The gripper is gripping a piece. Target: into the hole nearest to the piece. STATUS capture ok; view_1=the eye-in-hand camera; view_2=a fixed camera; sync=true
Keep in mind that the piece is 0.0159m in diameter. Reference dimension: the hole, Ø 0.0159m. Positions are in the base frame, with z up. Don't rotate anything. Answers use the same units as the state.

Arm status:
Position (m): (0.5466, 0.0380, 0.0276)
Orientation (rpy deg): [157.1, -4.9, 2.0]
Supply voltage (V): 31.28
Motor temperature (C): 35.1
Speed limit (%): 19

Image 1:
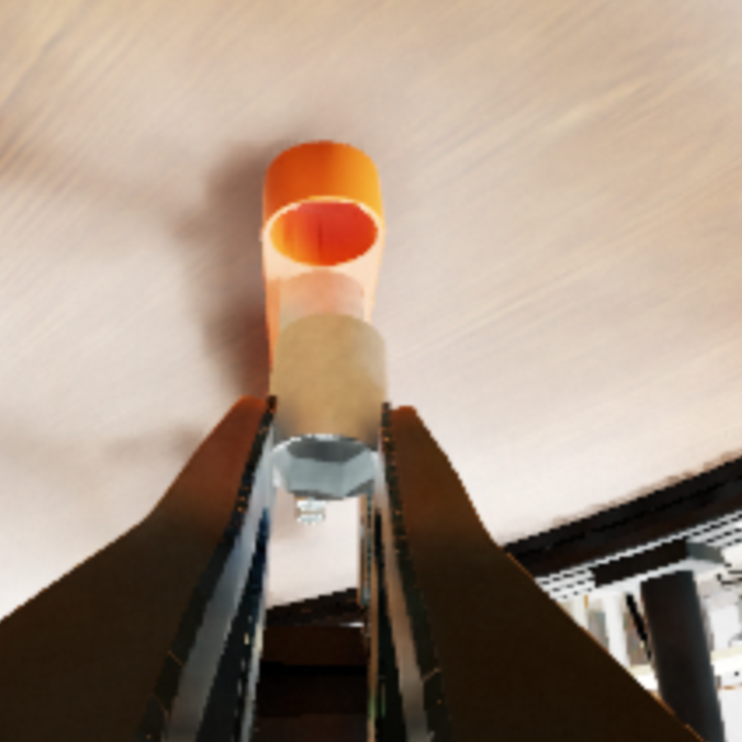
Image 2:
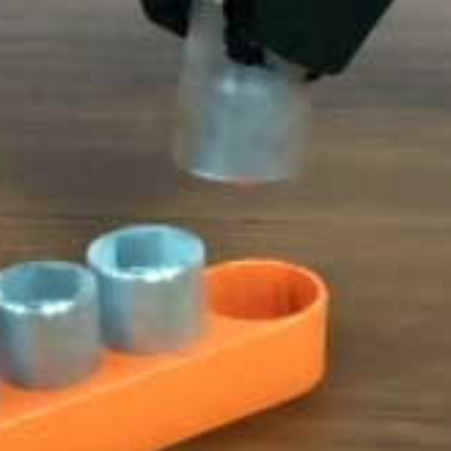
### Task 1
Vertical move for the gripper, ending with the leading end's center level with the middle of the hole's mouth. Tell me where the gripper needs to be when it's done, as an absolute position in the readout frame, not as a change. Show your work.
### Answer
Now at (0.5466, 0.0380, 0.0276)
Move by (0.0000, 0.0000, -0.0179)
x: 0.5466 + 0.0000 = 0.5466
y: 0.0380 + 0.0000 = 0.0380
z: 0.0276 - 0.0179 = 0.0097
Answer: (0.5466, 0.0380, 0.0097)

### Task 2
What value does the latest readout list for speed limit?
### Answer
19%
